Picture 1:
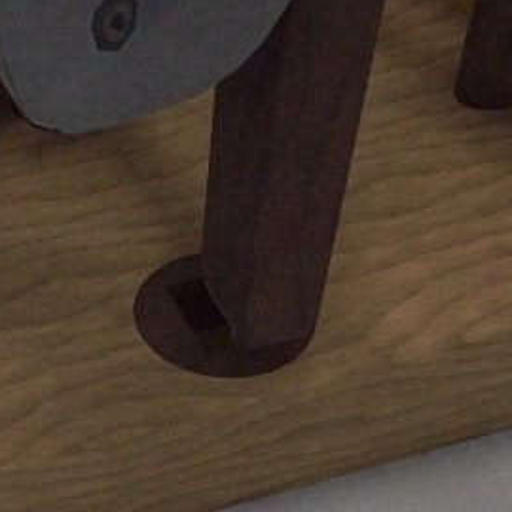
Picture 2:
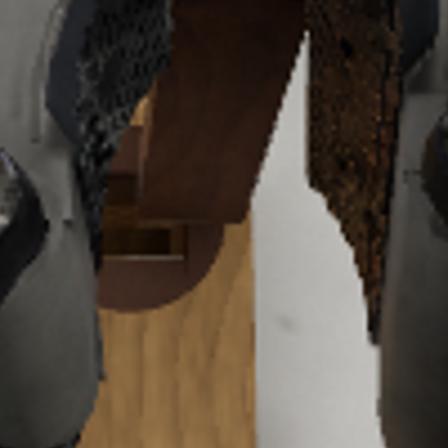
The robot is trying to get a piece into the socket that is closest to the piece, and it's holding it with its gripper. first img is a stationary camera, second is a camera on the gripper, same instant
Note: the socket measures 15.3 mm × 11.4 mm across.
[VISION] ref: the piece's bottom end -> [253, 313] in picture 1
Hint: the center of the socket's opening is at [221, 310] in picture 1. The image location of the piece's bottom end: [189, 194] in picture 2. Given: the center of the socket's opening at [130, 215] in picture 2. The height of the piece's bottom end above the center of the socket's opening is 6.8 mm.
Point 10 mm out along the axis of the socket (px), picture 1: [222, 266]
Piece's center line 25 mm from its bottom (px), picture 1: [272, 182]
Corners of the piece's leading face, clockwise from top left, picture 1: [204, 290], [262, 277], [307, 339], [243, 353]
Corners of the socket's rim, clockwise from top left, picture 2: [78, 174], [185, 177], [184, 257], [73, 254]
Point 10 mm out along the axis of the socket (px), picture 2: [134, 193]
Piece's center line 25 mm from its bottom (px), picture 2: [206, 119]
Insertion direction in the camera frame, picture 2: [-0.12, 0.50, 0.86]
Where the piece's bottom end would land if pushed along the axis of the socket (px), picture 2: [185, 209]
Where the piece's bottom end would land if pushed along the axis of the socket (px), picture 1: [251, 343]
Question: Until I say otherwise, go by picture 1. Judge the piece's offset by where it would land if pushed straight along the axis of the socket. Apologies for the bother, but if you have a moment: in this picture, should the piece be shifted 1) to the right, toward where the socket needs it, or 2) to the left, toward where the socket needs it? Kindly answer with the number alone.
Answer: 2
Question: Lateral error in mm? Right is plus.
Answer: 4.7 mm
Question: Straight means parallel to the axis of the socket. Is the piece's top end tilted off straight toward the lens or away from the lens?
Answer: Away from the lens, 2 degrees.
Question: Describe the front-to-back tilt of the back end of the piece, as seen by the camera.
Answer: Leaning away from the camera
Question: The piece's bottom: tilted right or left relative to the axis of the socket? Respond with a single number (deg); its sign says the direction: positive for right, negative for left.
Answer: -3
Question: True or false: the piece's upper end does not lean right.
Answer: false
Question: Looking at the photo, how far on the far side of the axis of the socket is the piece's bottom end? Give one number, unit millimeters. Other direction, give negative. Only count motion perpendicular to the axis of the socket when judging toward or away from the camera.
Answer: -6.5
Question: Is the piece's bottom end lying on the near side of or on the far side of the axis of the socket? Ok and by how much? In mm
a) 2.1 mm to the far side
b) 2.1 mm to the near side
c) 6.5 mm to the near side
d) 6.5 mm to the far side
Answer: c
